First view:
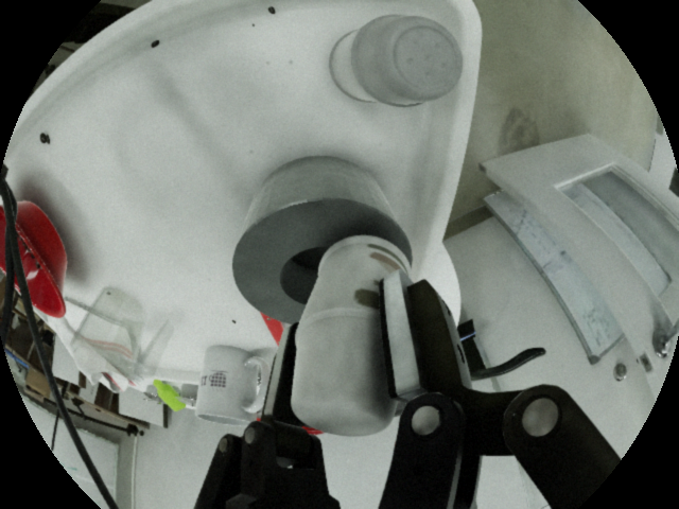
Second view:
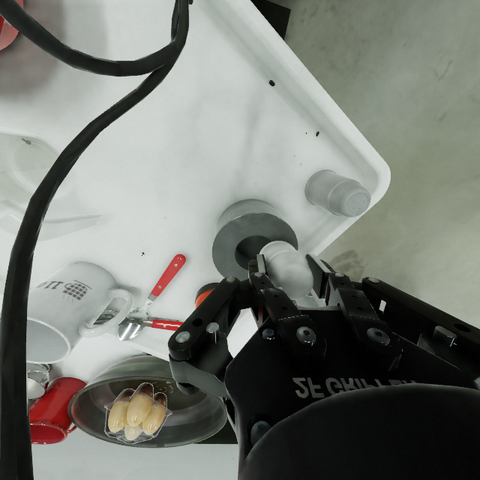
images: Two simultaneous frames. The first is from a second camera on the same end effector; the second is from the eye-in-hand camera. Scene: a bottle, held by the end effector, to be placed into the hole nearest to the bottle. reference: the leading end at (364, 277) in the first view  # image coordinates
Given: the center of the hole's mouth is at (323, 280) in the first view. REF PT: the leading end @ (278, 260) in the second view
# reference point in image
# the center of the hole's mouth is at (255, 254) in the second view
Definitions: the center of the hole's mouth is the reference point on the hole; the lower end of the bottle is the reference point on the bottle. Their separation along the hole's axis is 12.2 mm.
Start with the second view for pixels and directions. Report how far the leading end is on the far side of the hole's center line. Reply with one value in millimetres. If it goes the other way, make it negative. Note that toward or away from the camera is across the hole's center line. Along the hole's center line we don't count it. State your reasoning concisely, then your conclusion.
The second view: leading end at (278, 260), hole at (255, 254)
The first view: leading end at (364, 277), hole at (323, 280)
Let g be the gap along the axis, d the offset away from the second view's camera, and s the offset to the right in the second view
s ≈ 21.4 mm
In the second view it looks 12.1 mm out along the axis: 0.53 g + 0.84 d - 0.08 s = 12.1
In the first view it looks 18.9 mm across the axis (right is positive): 0.84 d + 0.54 s = 18.9
Solving: g = 12.2 mm, d = 8.7 mm
So: 8.7
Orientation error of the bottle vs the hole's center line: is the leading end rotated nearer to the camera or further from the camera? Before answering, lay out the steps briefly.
If it were straight, the bottle would be seen about 36° from end-on
It's seen about 16° from end-on
Its back end leans 36 - 16 = 20° nearer to the camera, so its leading end points further from the camera
So: further
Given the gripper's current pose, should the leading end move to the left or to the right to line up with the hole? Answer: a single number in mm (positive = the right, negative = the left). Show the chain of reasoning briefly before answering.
Leading end at (278, 260), hole at (255, 254)
Gap along the axis ≈ 12.2 mm
Pushed straight in, it lands at (275, 254)
Its miss has a component of 19.0 px to the right
Scale that way ≈ 0.89 px/mm
Offset = 19.0 / 0.89 = 21.3 mm
So: -21.3
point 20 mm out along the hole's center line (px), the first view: (326, 311)
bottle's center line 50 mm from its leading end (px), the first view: (350, 366)
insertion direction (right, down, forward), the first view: [-0.11, -0.66, 0.74]
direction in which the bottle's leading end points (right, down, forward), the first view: [0.17, -0.47, 0.86]
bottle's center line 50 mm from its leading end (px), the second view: (289, 274)
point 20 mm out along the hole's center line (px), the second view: (257, 264)
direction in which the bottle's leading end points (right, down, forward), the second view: [0.03, -0.11, 0.99]
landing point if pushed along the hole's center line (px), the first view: (360, 259)
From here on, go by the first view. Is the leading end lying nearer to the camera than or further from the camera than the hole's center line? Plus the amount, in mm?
nearer, 11.1 mm
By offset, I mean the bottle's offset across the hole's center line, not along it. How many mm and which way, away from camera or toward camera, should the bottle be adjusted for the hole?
11.1 mm away from the camera.
